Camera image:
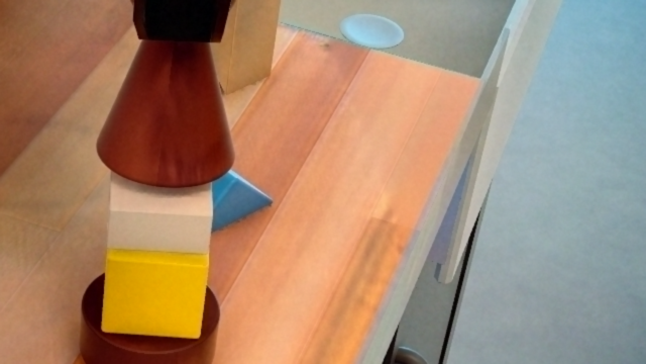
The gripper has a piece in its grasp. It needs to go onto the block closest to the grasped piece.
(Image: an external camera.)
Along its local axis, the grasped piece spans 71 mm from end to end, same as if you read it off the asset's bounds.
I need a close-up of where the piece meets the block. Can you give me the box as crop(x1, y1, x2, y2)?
crop(40, 0, 290, 250)
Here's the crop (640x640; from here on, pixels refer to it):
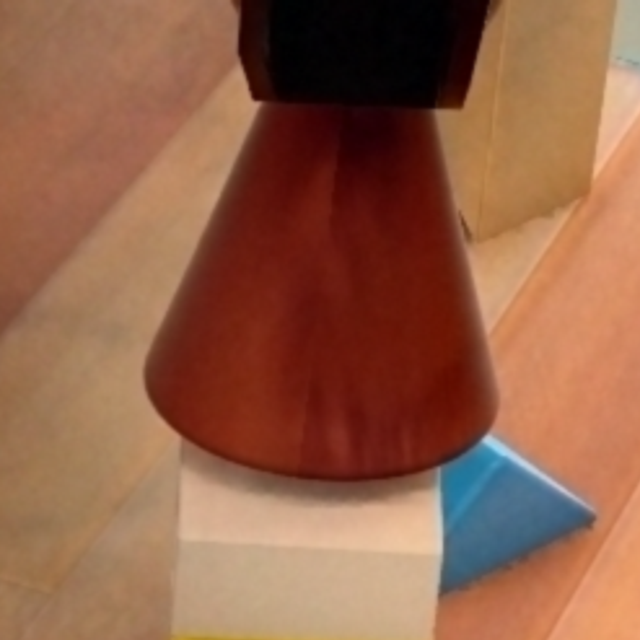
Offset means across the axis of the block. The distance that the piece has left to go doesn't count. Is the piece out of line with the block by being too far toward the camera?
No
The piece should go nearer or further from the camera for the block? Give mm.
Nearer, 10 mm.
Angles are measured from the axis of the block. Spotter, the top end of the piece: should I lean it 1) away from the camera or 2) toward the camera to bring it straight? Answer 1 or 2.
2
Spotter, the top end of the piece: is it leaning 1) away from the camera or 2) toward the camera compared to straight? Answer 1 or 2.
1
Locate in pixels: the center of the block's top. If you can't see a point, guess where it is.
(311,464)
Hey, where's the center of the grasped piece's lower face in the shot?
(321,395)
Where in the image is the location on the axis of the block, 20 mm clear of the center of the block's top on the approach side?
(325,313)
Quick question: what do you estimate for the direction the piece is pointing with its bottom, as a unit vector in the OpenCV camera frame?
[-0.13, 0.86, 0.50]
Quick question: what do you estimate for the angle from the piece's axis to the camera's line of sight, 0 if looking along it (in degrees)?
60
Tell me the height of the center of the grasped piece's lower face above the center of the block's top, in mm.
2
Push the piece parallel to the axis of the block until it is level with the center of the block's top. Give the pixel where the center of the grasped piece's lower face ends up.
(319,412)
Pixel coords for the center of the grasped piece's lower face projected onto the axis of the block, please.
(312,446)
